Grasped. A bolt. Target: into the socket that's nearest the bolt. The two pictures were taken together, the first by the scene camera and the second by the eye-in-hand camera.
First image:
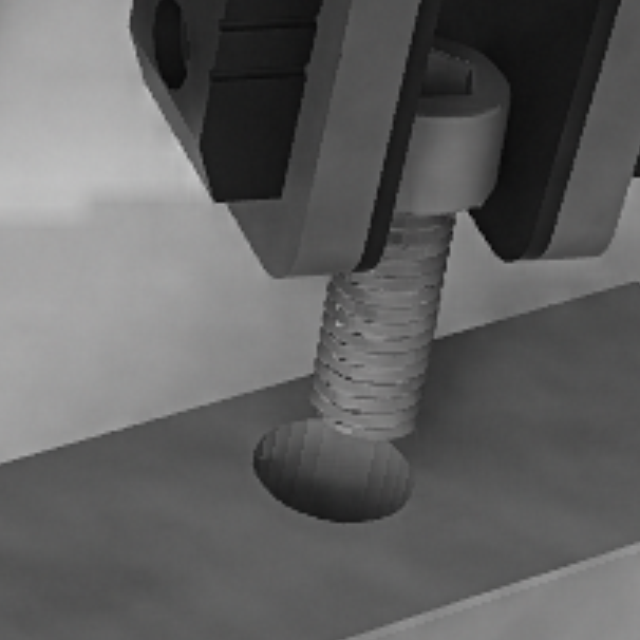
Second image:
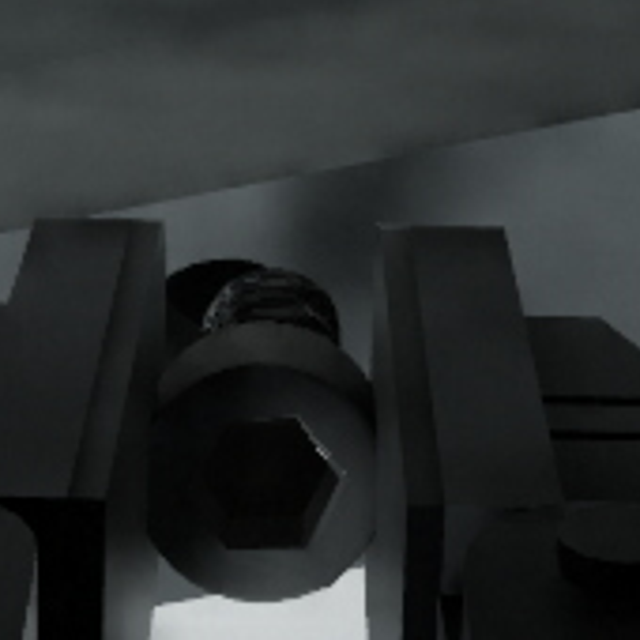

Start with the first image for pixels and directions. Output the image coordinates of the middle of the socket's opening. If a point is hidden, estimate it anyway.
[333, 470]
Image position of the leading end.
[363, 410]
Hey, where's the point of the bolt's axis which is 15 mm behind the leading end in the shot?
[393, 234]
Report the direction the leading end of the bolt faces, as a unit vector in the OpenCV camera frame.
[-0.21, 0.79, 0.57]
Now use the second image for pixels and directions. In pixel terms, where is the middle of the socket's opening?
[228, 349]
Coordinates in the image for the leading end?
[272, 333]
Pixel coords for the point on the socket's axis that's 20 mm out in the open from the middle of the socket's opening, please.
[207, 488]
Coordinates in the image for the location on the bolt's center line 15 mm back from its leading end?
[266, 407]
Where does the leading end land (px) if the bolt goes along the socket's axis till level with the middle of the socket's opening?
[274, 312]
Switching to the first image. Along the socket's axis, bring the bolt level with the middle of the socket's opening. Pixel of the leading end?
[356, 445]
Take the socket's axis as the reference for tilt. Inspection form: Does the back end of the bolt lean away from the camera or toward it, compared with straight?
The back end leans 5.9° away from the camera.
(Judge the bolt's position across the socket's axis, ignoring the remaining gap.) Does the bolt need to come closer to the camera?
Yes.
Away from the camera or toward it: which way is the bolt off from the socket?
away
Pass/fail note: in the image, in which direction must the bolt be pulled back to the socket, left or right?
Left
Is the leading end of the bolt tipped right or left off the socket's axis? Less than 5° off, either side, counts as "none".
none
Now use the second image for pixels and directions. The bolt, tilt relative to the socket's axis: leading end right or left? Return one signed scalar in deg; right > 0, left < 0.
-0.4
